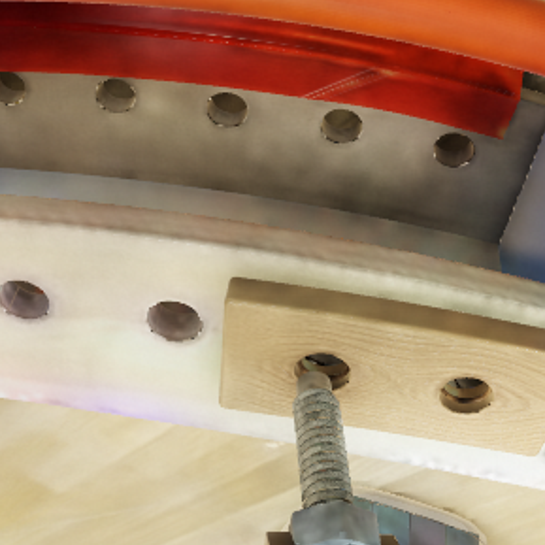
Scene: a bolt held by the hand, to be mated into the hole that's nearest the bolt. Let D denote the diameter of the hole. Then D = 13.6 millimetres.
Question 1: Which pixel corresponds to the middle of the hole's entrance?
(322, 373)

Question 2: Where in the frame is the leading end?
(312, 381)

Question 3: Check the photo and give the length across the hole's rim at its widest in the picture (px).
55 px

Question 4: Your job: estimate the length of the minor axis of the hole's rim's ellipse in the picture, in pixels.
37 px

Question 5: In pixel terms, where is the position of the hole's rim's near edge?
(324, 354)

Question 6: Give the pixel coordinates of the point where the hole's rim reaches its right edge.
(350, 376)

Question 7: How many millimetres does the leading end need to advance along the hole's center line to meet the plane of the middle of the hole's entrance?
2.4 mm

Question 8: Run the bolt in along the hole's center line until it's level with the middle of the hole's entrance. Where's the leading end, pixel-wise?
(313, 374)

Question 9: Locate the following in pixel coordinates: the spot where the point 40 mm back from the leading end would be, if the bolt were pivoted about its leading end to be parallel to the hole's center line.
(298, 519)

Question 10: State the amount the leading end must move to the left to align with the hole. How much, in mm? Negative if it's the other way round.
-2.2

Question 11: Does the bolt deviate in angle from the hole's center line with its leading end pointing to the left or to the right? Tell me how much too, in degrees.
left, 9.6°

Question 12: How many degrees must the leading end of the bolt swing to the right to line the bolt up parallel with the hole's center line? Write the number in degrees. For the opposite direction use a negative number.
9.6

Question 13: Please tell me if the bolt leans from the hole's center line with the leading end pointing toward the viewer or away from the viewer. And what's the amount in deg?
away, 1.0°

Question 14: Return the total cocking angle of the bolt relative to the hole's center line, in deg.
9.7°

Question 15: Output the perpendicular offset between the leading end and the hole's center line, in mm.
2.3 mm
